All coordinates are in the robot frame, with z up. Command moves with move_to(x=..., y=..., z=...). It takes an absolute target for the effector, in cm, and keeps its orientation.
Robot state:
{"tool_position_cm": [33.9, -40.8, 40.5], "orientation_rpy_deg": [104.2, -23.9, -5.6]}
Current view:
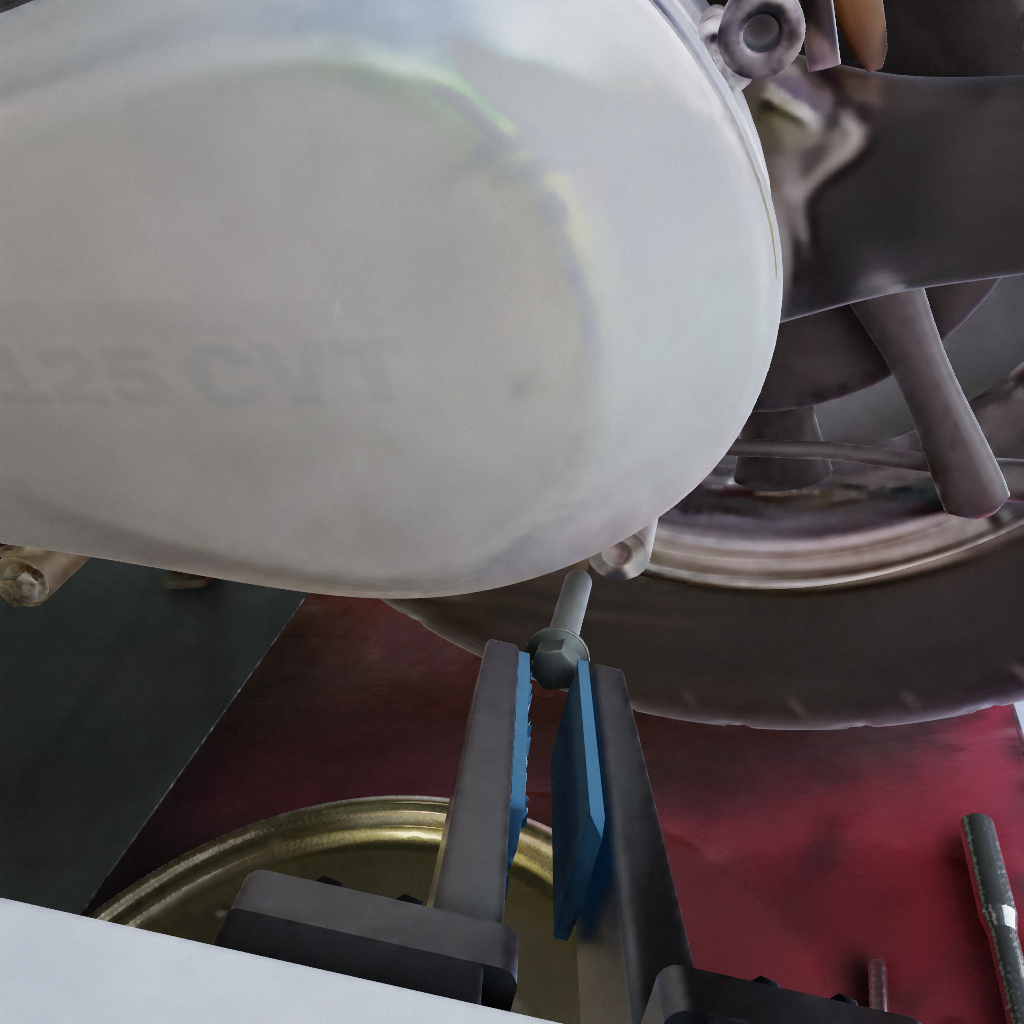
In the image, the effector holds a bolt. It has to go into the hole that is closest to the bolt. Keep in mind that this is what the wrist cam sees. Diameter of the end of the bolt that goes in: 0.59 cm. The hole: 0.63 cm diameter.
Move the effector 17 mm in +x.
move_to(x=35.6, y=-40.8, z=40.5)
